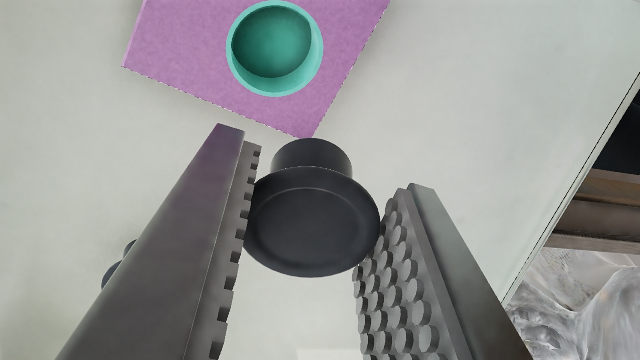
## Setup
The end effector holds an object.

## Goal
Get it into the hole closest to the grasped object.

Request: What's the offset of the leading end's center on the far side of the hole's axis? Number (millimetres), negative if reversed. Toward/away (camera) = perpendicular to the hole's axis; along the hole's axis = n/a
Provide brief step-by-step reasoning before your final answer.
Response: Leading end at (311, 171), hole at (275, 51)
Gap along the axis ≈ 31.3 mm
Pushed straight in, it lands at (290, 107)
Its miss has a component of 58.0 px further from the camera
Scale that way ≈ 3.91 px/mm
Offset = 58.0 / 3.91 = 14.8 mm
So: 14.8
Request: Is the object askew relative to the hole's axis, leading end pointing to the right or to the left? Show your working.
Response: Leading end at (311, 171)
10 mm back along its center line: (309, 204)
If it were straight, that would be at (320, 200)
The difference has a component of 12.1 px to the left
At about 5.54 px/mm, that's 12.1 / 5.54 = 2.2 mm
Its rear end leans asin(2.2 / 10) = 13° that way, so its leading end points to the right
So: right
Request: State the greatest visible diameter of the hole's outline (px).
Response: 88
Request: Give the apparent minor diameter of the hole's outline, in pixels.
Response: 87
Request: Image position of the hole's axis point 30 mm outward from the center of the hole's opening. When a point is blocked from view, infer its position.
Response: (292, 101)
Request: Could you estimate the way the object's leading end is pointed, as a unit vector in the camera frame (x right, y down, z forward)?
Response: [0.02, -0.62, 0.79]
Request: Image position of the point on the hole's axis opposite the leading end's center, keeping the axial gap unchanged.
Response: (293, 104)
